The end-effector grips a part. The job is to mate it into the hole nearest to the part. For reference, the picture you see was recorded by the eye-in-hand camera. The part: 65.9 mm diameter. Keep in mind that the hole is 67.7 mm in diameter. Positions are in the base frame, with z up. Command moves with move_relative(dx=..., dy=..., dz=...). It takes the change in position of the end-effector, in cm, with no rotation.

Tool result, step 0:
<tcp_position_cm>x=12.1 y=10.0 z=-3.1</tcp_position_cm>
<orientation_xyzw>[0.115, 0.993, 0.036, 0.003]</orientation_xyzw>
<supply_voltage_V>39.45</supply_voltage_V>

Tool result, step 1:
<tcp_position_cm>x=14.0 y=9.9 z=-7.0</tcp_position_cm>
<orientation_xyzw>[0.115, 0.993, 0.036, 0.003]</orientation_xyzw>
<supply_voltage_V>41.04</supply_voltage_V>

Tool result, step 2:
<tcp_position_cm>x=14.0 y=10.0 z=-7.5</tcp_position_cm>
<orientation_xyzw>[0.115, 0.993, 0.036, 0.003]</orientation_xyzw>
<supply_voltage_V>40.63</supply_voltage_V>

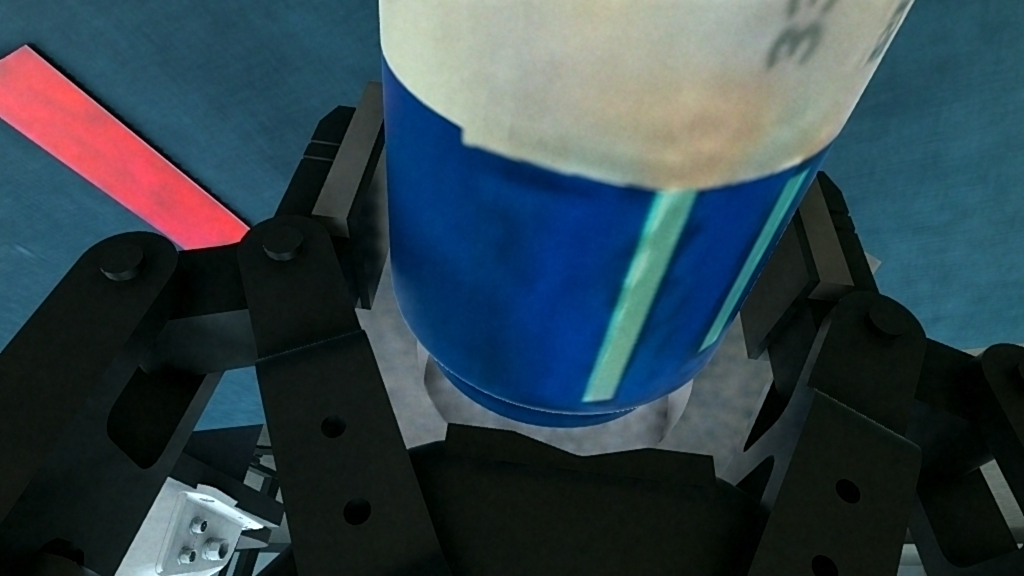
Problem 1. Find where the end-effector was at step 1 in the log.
x=14.0 y=9.9 z=-7.0
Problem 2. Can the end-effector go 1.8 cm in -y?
move_relative(dx=0.0, dy=-1.8, dz=0.0)
